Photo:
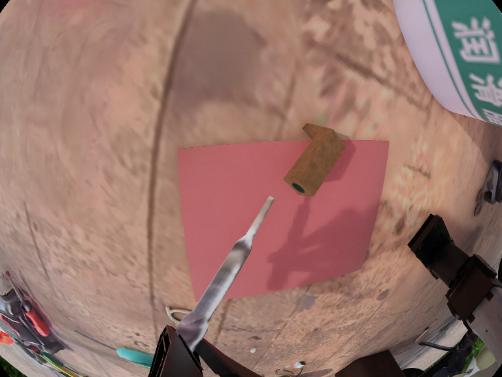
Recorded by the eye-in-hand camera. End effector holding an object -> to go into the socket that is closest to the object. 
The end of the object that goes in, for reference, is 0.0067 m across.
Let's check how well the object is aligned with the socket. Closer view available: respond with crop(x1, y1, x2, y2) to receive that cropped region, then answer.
crop(230, 120, 340, 230)
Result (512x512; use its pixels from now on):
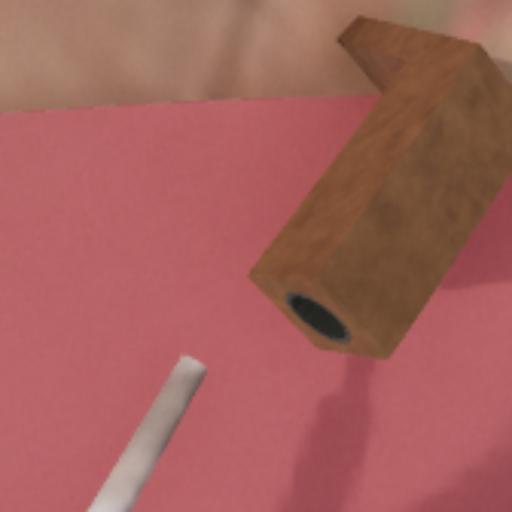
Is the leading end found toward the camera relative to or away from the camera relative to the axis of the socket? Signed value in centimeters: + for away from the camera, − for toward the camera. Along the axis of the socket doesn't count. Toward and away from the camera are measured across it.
0.00
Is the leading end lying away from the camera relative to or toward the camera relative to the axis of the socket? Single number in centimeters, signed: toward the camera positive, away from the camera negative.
0.00
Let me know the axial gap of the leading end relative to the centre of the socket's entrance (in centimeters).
1.54 cm
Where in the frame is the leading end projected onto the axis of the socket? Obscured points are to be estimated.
(253, 406)
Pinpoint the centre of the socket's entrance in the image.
(318, 318)
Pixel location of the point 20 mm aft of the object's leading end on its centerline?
(119, 493)
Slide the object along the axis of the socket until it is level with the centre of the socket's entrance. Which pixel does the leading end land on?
(261, 275)
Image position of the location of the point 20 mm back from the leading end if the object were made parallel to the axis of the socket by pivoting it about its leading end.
(102, 481)
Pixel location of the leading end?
(195, 362)
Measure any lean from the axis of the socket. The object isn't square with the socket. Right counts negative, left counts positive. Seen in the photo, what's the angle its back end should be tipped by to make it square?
8°
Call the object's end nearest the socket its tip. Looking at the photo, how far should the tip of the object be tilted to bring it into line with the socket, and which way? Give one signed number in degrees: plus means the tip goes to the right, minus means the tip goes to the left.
8°
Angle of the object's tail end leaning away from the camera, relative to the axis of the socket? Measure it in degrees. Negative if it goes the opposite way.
+1
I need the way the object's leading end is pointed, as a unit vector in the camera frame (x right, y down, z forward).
[0.50, -0.84, 0.19]
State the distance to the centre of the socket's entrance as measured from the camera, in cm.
13.6 cm
